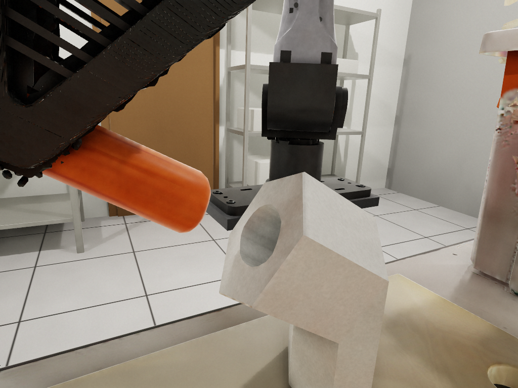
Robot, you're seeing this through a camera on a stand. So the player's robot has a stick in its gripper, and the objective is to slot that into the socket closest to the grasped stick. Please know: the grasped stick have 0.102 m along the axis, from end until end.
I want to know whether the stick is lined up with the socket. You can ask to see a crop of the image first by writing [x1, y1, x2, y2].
[50, 10, 360, 320]
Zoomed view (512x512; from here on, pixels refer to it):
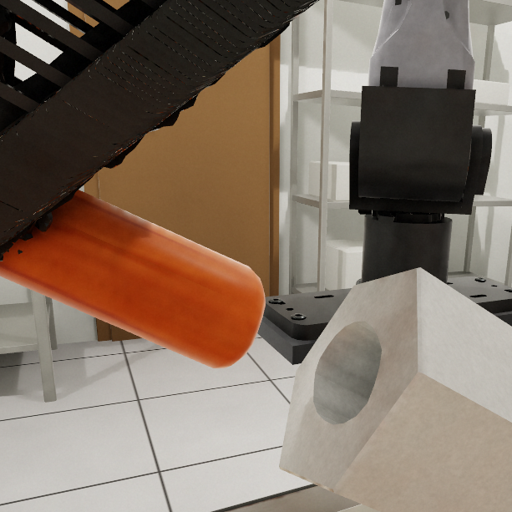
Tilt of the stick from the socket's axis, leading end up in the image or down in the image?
up
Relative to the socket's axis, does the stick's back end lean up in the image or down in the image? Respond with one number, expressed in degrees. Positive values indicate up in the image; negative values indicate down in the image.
-3
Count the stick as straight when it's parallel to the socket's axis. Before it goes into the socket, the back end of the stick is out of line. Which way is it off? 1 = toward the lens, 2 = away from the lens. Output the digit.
1
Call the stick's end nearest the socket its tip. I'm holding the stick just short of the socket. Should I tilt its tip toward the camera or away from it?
Toward the camera.
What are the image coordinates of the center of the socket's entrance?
[344, 371]
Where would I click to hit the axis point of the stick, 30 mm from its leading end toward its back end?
[90, 254]
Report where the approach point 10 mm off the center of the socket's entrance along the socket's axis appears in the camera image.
[305, 350]
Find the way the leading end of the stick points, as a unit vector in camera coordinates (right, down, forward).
[0.80, 0.41, 0.44]
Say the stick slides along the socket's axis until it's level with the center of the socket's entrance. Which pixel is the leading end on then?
[344, 374]
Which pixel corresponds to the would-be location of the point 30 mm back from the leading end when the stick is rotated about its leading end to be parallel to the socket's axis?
[95, 246]
